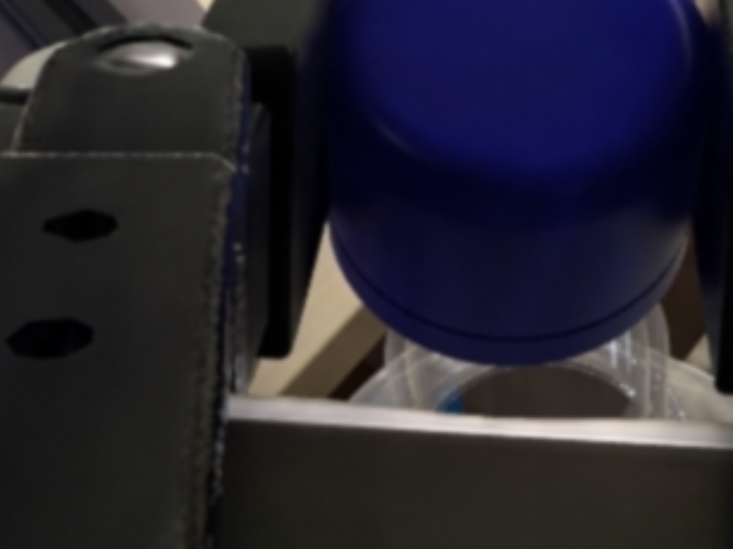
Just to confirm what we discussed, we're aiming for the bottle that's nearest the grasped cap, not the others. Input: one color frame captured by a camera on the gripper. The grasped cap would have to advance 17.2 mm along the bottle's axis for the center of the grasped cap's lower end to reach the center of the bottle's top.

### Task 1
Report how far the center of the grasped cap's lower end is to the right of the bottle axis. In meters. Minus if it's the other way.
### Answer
0.000
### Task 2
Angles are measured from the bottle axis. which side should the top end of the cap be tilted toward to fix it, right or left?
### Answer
left
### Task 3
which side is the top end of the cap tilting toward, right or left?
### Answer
right
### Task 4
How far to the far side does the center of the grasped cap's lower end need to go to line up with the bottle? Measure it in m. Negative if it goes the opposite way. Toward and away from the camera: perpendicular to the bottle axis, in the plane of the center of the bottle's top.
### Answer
-0.003
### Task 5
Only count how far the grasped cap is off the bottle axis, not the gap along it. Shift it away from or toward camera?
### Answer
Toward
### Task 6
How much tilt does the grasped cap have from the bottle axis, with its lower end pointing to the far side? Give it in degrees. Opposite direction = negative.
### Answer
+1.1
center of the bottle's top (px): (526, 345)
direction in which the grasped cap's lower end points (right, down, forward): [-0.04, 0.72, 0.69]
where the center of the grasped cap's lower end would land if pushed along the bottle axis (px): (522, 320)
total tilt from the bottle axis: 6.2°
